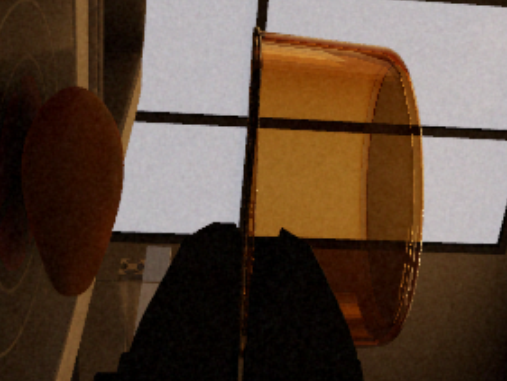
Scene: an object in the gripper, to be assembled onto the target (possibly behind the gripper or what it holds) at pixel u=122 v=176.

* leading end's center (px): (246, 187)
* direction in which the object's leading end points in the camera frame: [-1.00, -0.04, -0.04]
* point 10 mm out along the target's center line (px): (160, 178)
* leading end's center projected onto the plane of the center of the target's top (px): (120, 182)
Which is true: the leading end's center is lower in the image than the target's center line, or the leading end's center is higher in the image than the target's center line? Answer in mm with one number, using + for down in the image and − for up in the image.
1.5
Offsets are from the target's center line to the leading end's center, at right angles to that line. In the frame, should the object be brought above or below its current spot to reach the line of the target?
Above
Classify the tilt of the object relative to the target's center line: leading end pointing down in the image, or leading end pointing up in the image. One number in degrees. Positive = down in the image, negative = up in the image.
0
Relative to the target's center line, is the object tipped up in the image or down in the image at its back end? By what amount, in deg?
0°
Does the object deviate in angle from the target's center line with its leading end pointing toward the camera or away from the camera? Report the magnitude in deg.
away, 4°
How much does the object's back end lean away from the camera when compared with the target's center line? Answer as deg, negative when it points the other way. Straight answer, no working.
-4
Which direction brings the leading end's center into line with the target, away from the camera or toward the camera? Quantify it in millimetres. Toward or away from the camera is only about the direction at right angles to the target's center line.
Hard to tell from this view: probably between 15.0 mm toward and 6.0 mm away. I'd look again from closer, or from another side.
